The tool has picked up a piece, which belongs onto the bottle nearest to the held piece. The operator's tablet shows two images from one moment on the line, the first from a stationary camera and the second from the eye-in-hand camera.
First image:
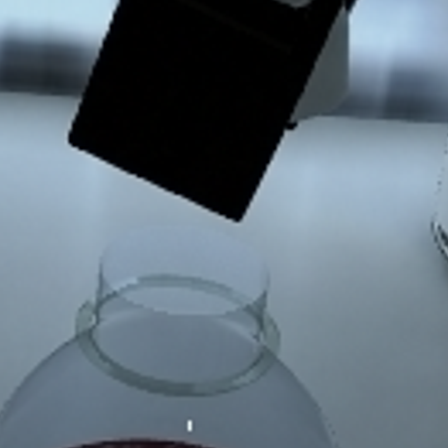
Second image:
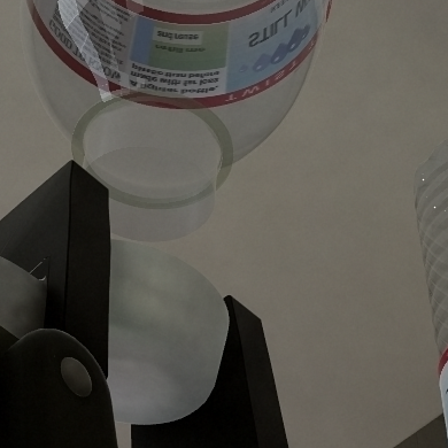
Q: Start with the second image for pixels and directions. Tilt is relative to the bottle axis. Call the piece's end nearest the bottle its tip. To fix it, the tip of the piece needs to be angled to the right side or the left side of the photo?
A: It needs to be angled to the left side.

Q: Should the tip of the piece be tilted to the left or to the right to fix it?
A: The tip should be tilted to the left.

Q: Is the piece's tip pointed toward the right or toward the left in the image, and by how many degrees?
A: Toward the right, 7°

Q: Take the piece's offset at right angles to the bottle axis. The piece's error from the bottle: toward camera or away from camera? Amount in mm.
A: Toward camera, 4.2 mm.

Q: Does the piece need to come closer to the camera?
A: No.

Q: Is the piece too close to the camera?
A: Yes.

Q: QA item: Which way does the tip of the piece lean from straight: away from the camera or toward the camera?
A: The tip leans 2° toward the camera.
